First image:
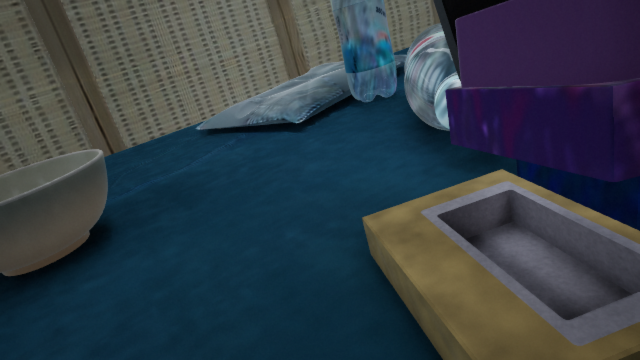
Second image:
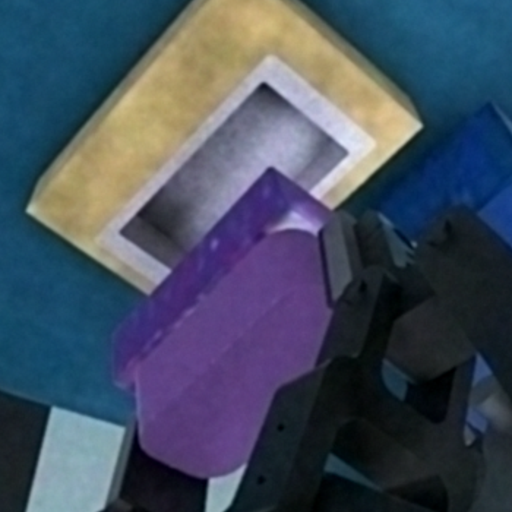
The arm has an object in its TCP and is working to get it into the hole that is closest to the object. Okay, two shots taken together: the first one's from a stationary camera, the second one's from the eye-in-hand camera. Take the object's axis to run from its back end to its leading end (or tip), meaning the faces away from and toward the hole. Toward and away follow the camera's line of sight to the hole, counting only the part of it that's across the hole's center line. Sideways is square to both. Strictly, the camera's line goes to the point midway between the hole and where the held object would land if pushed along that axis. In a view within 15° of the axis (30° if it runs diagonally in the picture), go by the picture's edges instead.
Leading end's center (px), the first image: [559, 145]
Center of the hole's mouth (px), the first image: [531, 238]
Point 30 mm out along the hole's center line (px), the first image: [525, 150]
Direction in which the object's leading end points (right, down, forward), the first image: [0.19, 0.95, 0.25]
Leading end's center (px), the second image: [233, 285]
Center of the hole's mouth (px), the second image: [230, 194]
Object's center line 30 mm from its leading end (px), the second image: [252, 363]
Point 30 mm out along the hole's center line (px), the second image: [230, 256]
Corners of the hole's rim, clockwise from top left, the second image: [263, 79], [351, 152], [202, 291], [116, 232]
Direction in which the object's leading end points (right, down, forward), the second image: [-0.08, -0.48, 0.87]
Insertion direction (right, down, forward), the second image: [0.06, -0.51, 0.86]
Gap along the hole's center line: 30.9 mm
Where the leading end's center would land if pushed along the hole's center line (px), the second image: [234, 219]
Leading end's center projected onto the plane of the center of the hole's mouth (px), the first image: [562, 240]
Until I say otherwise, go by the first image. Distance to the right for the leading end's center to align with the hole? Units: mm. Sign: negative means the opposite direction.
-8.4
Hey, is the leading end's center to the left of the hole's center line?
No
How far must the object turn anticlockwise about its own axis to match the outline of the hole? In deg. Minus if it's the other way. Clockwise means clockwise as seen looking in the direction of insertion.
0
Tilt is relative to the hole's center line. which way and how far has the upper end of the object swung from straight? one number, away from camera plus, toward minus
+8°
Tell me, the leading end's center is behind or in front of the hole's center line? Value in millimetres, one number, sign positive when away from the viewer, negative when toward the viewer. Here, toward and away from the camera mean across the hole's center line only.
-0.5
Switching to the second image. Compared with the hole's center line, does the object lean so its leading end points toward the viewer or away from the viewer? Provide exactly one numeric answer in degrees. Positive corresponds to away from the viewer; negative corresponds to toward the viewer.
1
